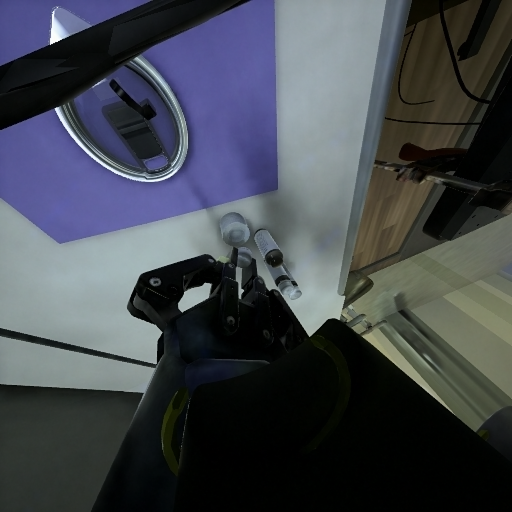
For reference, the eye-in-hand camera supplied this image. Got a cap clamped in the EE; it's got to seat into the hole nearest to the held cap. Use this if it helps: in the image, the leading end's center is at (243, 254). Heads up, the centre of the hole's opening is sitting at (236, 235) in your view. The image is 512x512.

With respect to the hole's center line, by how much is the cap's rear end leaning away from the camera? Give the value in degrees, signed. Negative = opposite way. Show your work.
Leading end at (243, 254)
10 mm back along its center line: (242, 259)
If it were straight, that would be at (245, 260)
The difference has a component of 1.3 px nearer to the camera
At about 0.63 px/mm, that's 1.3 / 0.63 = 2.1 mm
Its rear end leans asin(2.1 / 10) = 12° that way, so its leading end points further from the camera
=> -12
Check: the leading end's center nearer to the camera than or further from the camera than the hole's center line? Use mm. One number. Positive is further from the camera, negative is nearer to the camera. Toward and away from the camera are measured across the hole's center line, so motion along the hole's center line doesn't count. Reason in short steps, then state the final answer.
Leading end at (243, 254), hole at (236, 235)
Gap along the axis ≈ 28.4 mm
Pushed straight in, it lands at (238, 241)
Its miss has a component of 6.5 px further from the camera
Scale that way ≈ 0.63 px/mm
Offset = 6.5 / 0.63 = 10.3 mm
=> 10.3
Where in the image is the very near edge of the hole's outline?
(234, 228)
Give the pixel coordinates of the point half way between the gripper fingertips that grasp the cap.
(240, 258)
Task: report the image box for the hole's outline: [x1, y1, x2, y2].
[228, 227, 245, 242]
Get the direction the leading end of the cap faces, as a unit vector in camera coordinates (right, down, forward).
[-0.04, -0.53, 0.85]
